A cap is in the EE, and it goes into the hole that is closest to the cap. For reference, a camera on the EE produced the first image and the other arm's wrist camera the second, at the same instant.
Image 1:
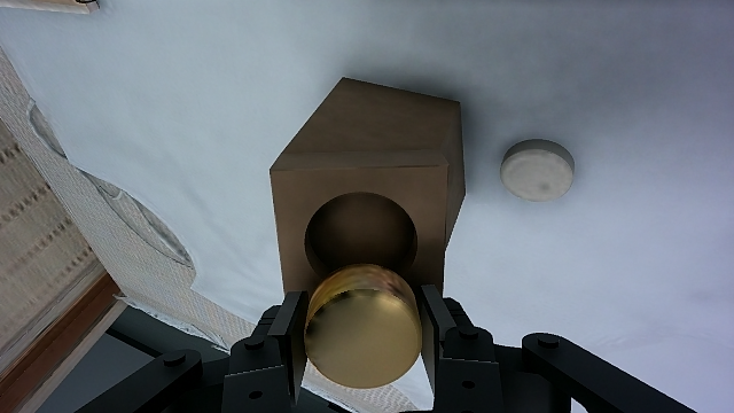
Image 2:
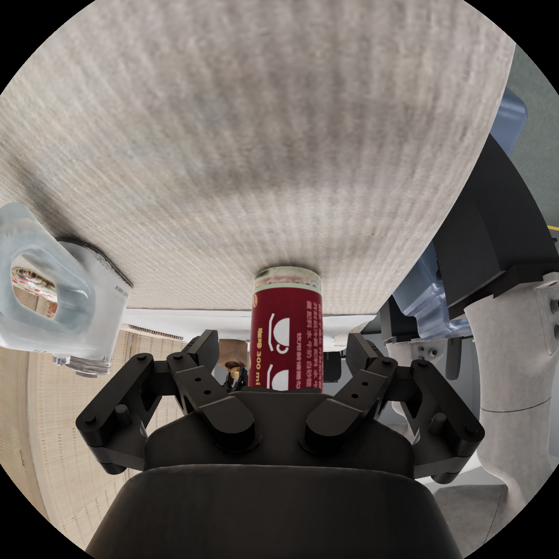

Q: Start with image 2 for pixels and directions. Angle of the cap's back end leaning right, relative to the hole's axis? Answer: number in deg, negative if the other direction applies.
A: -1.0
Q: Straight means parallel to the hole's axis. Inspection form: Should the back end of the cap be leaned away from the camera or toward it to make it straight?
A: The back end should be leaned 2.7° away from the camera.
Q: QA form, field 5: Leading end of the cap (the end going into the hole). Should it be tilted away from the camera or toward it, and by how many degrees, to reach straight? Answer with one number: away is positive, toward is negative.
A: -2.7°
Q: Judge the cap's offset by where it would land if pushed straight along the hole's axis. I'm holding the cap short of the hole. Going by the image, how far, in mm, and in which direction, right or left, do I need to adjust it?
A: 15.8 mm, left
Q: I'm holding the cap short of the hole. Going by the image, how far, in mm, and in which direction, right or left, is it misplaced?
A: 15.8 mm, right
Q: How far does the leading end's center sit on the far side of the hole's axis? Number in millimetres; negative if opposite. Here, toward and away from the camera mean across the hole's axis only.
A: +19.6
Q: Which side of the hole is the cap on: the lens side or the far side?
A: the far side
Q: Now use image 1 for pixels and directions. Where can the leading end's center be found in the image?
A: [362, 311]
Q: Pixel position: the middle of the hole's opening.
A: [361, 245]
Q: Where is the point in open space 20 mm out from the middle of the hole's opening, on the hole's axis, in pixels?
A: [360, 273]
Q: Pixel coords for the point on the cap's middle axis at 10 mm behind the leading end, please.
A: [363, 327]
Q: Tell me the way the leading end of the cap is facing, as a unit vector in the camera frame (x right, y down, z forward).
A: [-0.02, -0.33, 0.94]
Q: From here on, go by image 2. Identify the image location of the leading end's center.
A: [237, 370]
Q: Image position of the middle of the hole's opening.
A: [232, 365]
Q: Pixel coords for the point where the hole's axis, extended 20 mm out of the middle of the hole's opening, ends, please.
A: [232, 371]
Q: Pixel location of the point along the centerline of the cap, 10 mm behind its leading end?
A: [237, 373]
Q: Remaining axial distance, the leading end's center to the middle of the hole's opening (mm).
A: 5.5 mm
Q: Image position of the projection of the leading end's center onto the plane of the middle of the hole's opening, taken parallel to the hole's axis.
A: [237, 369]
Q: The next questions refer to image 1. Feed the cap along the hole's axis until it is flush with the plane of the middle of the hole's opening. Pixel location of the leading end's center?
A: [362, 303]
